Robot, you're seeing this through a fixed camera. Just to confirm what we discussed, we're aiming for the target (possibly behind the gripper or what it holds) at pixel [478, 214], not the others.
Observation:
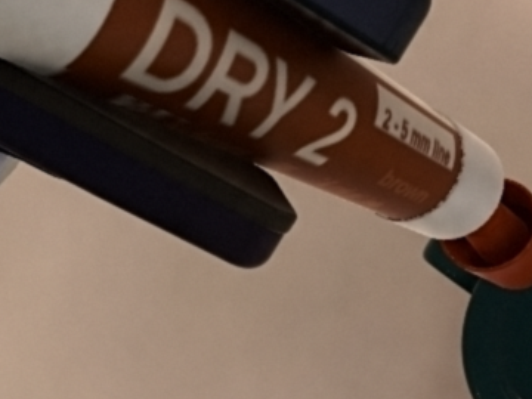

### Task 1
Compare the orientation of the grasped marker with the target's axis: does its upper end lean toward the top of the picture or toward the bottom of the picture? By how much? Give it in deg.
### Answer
5° down
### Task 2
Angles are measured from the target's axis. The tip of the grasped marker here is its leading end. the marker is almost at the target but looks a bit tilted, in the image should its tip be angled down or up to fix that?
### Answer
its tip should be angled down.
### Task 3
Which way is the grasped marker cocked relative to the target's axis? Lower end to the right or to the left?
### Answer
right
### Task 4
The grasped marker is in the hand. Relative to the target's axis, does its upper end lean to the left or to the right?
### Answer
left
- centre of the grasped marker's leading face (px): (453, 189)
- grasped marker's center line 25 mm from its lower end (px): (380, 148)
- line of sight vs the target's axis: 26°
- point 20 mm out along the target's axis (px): (440, 175)
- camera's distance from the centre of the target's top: 13.9 cm
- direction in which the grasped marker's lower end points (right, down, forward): [0.66, 0.12, 0.74]
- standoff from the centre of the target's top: 13 mm
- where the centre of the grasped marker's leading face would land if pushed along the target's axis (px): (477, 214)
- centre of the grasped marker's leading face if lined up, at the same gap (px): (454, 189)
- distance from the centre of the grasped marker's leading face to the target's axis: 0 mm
